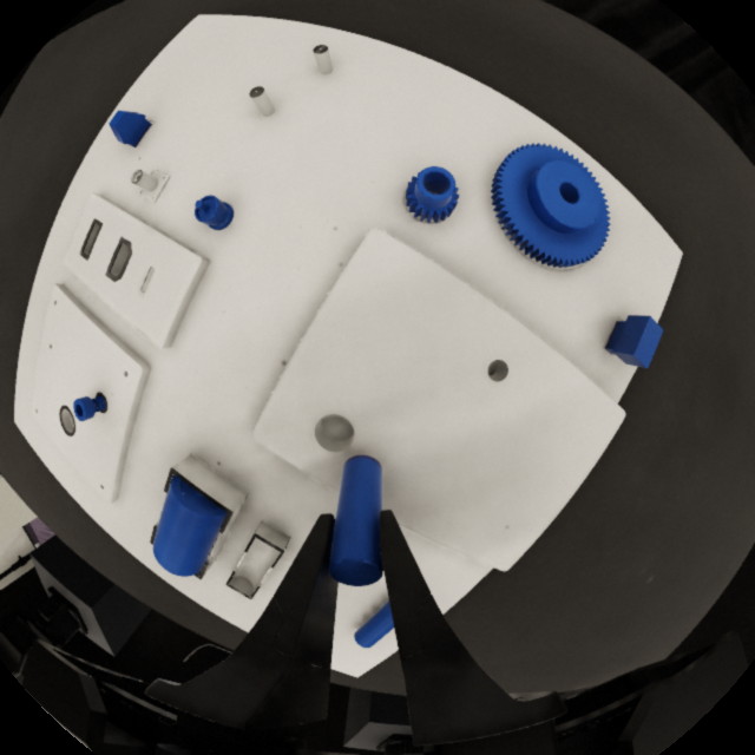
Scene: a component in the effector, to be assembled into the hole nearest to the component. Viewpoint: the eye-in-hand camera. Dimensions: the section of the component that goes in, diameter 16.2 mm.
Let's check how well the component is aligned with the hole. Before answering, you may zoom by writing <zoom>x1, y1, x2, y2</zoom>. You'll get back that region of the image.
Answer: <zoom>260, 360, 510, 610</zoom>
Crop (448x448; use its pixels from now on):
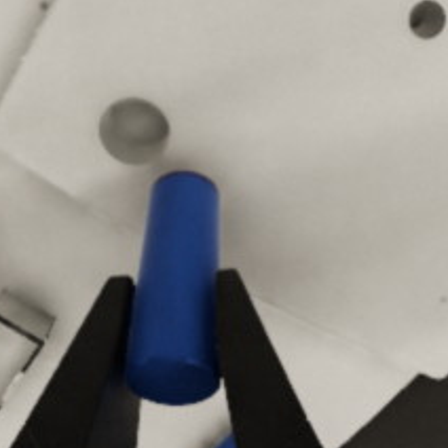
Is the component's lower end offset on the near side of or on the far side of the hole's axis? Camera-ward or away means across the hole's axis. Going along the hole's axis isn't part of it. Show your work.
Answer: Leading end at [184, 196], hole at [133, 132]
Gap along the axis ≈ 6.9 mm
Pushed straight in, it lands at [187, 184]
Its miss has a component of 33.0 px to the far side
Scale that way ≈ 3.86 px/mm
Offset = 33.0 / 3.86 = 8.5 mm
Answer: far side
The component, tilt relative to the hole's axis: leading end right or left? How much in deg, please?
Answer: 6 degrees left
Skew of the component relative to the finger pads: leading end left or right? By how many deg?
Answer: 0 degrees
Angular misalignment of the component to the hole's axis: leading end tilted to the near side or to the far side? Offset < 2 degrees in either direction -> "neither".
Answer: near side
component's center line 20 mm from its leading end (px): [180, 259]
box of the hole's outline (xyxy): [98, 97, 169, 165]
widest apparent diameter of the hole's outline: 71 px
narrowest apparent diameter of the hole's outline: 65 px
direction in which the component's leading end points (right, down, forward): [0.01, -0.40, 0.91]
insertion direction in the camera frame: [0.04, -0.16, 0.99]
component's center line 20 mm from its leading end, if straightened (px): [176, 239]
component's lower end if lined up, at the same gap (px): [128, 142]
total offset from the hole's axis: 18.1 mm
